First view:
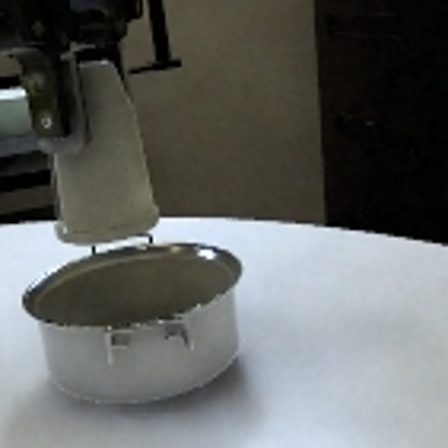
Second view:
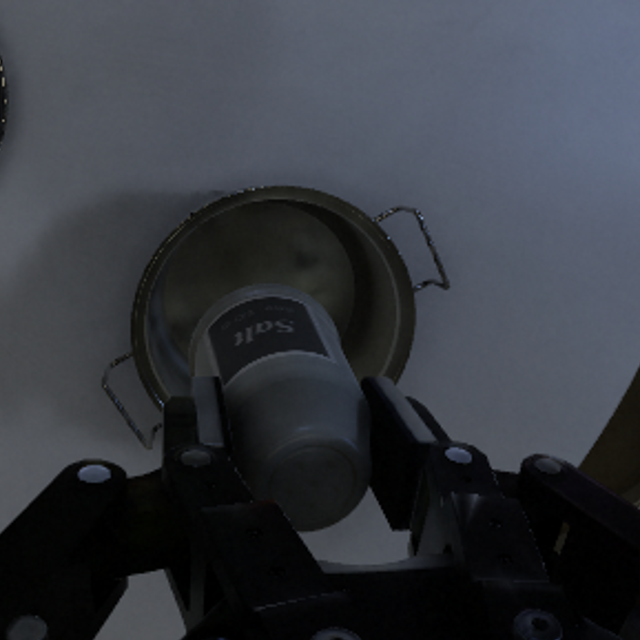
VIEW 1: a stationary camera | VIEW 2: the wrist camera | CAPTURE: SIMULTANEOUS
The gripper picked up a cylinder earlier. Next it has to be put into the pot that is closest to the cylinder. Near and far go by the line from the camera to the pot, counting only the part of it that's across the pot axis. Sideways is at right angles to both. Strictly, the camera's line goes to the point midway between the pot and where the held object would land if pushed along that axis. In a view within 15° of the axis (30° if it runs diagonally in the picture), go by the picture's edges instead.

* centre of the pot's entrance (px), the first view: (131, 279)
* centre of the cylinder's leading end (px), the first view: (108, 228)
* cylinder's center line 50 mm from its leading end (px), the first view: (89, 115)
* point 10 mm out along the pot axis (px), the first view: (128, 258)
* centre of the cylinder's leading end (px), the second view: (264, 355)
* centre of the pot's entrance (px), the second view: (277, 332)
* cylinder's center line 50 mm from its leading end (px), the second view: (293, 436)
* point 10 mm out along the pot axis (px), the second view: (282, 342)
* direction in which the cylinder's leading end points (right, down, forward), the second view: [0.00, -0.39, 0.92]
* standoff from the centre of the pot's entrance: 27.3 mm
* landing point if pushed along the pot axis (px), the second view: (252, 324)
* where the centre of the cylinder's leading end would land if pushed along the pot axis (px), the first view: (118, 287)
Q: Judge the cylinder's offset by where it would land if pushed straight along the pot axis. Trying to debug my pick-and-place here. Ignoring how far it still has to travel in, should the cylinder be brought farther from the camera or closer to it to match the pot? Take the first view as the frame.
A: Farther
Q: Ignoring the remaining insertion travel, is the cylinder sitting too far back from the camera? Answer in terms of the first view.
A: No.
